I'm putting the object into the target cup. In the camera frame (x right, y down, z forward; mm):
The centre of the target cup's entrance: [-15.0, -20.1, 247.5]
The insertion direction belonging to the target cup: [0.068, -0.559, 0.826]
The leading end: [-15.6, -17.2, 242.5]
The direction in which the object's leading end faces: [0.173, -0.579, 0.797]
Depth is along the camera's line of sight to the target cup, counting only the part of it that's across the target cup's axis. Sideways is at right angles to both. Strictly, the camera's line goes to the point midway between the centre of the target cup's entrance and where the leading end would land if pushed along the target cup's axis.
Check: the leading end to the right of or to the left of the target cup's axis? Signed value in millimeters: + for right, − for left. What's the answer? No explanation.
-0.2
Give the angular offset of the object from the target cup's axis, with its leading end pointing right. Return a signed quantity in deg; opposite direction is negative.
+5.5
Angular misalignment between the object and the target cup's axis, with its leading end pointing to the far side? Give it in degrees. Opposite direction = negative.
-3.2
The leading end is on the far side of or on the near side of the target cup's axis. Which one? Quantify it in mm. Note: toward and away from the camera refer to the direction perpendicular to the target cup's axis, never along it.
Near side, 0.4 mm
